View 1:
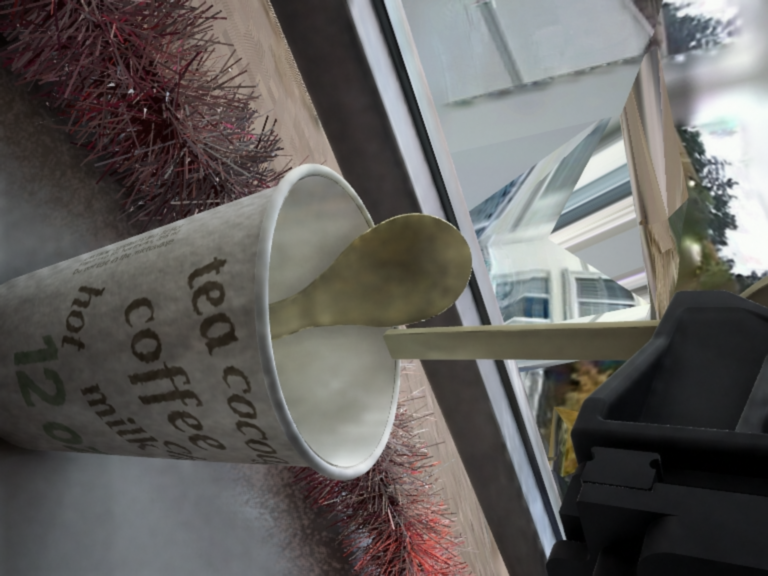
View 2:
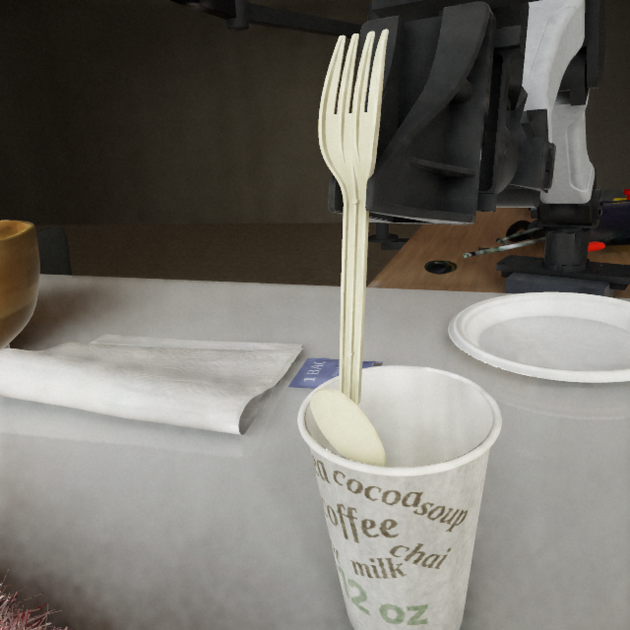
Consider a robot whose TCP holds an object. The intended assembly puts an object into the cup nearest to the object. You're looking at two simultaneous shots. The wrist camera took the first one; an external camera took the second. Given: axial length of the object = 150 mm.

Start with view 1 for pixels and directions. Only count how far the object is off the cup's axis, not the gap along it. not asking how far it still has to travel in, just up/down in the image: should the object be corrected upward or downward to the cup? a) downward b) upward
b

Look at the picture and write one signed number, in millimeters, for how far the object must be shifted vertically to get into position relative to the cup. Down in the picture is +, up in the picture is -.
-9.8 mm

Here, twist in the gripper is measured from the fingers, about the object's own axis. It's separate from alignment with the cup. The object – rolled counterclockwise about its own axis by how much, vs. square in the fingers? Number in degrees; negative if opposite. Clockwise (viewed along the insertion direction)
1

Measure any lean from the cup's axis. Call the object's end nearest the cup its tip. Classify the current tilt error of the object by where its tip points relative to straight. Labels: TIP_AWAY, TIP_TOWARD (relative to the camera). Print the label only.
TIP_AWAY

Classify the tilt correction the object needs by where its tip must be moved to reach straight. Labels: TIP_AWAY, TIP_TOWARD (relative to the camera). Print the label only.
TIP_TOWARD

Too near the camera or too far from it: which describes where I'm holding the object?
Too far from it.

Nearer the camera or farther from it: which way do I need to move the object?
Nearer the camera.
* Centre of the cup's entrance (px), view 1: (342, 317)
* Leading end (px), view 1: (389, 344)
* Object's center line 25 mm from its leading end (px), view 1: (464, 342)
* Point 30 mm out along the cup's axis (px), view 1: (443, 302)
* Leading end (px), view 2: (349, 402)
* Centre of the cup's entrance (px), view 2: (398, 408)
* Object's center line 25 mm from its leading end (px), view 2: (351, 347)
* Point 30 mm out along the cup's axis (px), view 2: (396, 346)
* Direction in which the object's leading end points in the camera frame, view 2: [-0.02, 0.98, 0.20]
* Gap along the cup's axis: 5.5 mm
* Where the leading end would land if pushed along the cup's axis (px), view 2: (350, 413)
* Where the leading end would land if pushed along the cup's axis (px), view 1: (372, 346)
